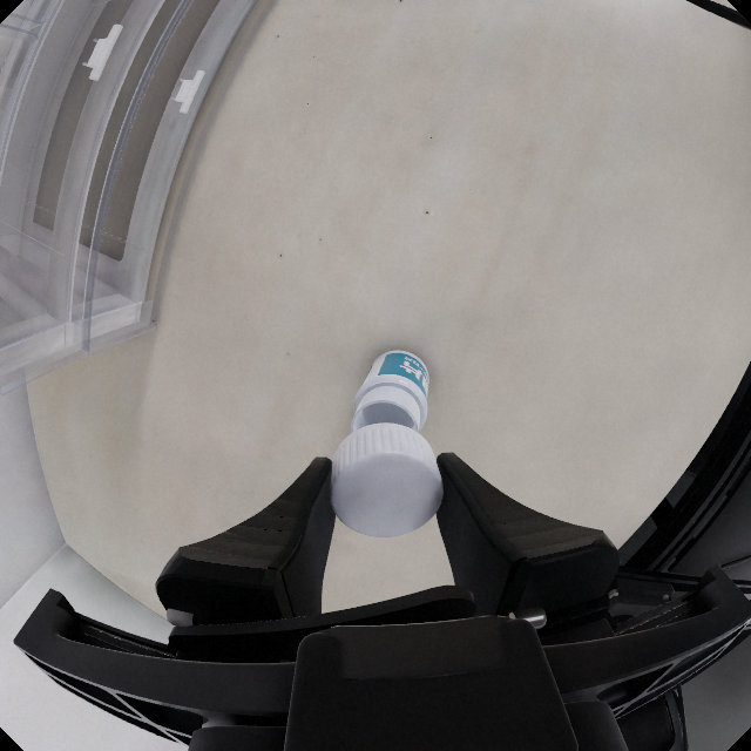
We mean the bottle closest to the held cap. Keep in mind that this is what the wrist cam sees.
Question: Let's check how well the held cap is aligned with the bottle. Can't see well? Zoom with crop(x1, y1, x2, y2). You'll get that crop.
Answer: crop(280, 310, 500, 530)
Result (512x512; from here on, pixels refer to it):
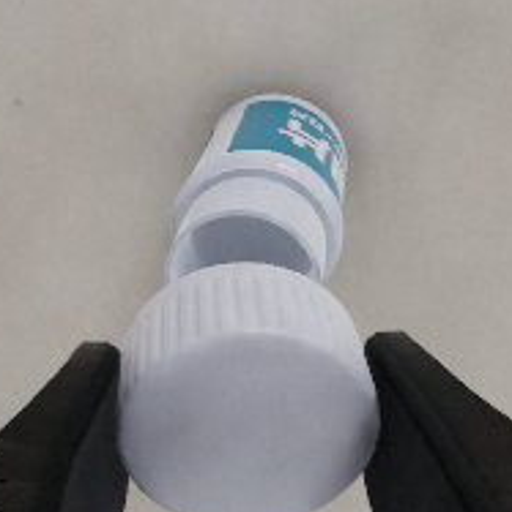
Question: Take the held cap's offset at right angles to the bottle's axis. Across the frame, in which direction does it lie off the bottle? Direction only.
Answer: right
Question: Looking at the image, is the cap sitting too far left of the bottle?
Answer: No
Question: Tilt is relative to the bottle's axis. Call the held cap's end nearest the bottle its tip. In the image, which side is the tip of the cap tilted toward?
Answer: Left
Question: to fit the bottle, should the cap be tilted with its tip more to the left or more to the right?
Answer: right
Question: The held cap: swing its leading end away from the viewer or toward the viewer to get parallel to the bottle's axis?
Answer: Toward
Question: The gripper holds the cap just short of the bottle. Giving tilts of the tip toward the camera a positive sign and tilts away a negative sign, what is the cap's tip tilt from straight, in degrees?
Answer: -3°
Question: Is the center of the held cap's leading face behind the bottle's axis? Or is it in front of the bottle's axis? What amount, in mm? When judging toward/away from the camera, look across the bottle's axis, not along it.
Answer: In front, 7.5 mm
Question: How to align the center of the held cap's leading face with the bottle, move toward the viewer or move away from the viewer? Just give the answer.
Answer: Away
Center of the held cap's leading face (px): [240, 365]
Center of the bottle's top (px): [242, 281]
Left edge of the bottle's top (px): [165, 261]
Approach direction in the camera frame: [0.16, -0.34, 0.93]
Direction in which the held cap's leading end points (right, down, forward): [-0.05, -0.34, 0.94]
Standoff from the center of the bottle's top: 37.4 mm
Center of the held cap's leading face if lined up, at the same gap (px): [209, 397]
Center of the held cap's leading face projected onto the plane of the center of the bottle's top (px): [268, 253]
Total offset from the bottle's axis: 8.2 mm
